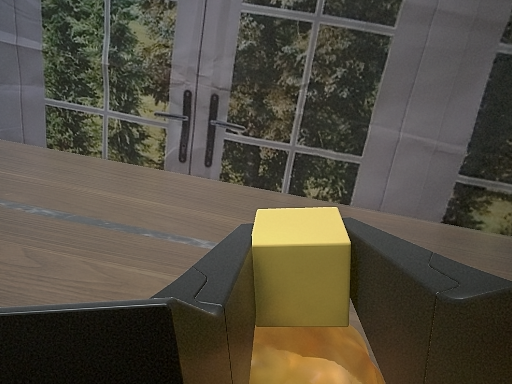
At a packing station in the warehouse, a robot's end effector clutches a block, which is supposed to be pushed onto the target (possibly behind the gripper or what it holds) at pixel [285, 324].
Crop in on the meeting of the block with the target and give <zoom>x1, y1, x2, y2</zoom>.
<zoom>210, 180, 410, 380</zoom>
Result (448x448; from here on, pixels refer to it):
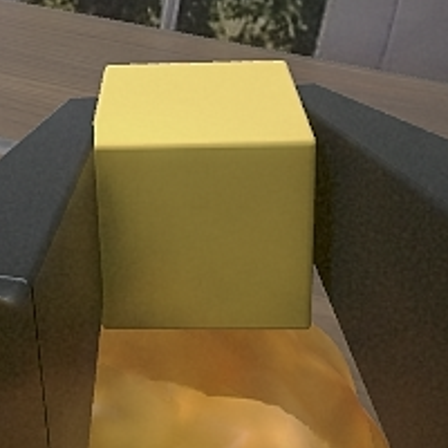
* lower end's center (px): (201, 269)
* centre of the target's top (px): (169, 322)
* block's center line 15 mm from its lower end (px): (199, 167)
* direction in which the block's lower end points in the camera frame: [0.06, 0.95, 0.31]
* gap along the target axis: 6.9 mm
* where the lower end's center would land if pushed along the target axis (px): (191, 314)
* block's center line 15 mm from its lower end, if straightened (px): (224, 166)
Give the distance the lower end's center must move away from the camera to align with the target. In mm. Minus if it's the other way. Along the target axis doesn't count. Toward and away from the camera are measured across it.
-3.0
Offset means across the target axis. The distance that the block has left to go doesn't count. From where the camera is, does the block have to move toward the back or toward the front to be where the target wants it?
front
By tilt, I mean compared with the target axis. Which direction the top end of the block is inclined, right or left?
It is inclined to the left.
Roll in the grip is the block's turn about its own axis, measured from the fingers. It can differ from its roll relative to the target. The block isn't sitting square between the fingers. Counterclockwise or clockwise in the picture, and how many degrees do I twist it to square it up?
Counterclockwise, 5°
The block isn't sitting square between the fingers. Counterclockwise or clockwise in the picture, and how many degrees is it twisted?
Clockwise, 5°
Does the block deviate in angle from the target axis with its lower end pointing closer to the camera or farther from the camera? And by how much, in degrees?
5° farther
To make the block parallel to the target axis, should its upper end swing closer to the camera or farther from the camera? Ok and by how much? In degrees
5° farther
